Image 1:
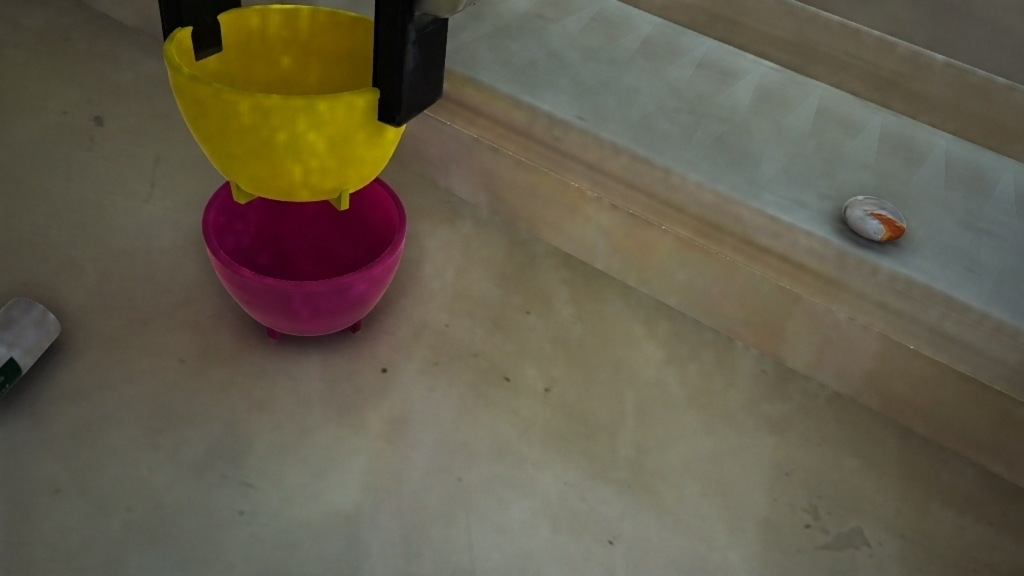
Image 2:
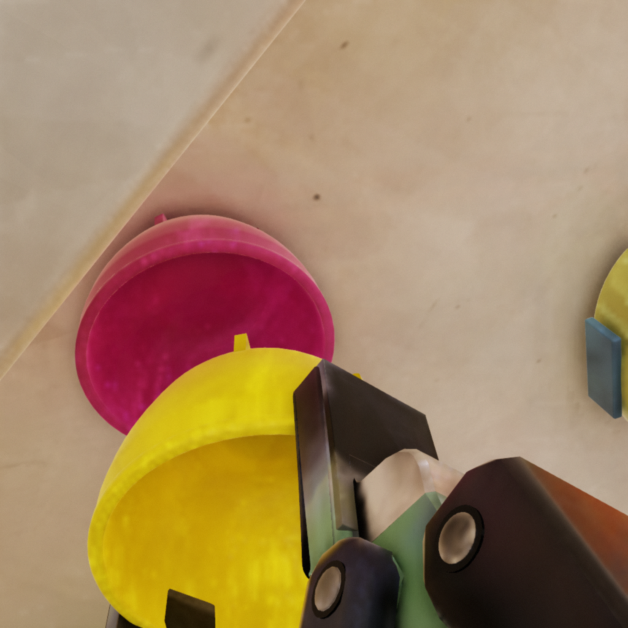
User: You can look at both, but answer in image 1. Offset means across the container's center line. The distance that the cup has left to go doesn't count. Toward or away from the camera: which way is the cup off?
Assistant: Toward the camera

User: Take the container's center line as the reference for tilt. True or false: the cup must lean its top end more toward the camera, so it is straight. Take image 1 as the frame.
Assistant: True

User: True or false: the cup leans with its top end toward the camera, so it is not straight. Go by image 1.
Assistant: False
